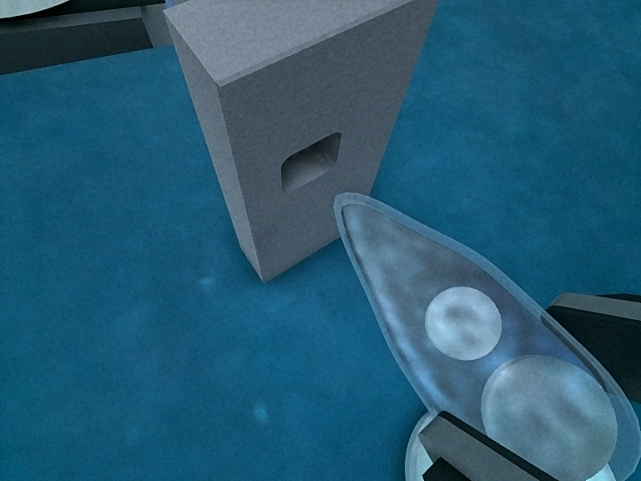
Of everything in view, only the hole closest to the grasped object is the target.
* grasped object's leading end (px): [339, 200]
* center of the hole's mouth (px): [311, 164]
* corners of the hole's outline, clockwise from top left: [280, 161], [342, 128], [335, 166], [282, 196]
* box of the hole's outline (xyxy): [280, 128, 342, 196]
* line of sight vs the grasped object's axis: 71 degrees
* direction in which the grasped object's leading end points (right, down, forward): [-0.61, -0.73, 0.29]
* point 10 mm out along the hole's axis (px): [331, 190]
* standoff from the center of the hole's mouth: 14 mm
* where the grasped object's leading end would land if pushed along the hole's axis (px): [311, 163]
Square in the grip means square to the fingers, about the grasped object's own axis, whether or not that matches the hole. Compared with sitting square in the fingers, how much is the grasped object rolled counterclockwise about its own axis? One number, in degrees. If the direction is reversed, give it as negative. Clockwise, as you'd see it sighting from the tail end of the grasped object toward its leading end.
22
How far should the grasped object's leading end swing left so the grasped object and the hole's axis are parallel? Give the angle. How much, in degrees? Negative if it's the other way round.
-4
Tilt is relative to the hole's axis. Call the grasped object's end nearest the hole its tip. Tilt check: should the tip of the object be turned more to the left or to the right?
right
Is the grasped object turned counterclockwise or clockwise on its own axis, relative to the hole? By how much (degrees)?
counterclockwise, 19 degrees
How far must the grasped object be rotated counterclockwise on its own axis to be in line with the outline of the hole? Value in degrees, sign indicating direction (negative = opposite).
-19
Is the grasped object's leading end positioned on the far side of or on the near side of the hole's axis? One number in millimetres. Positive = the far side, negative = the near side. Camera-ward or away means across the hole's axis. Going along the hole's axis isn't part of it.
0
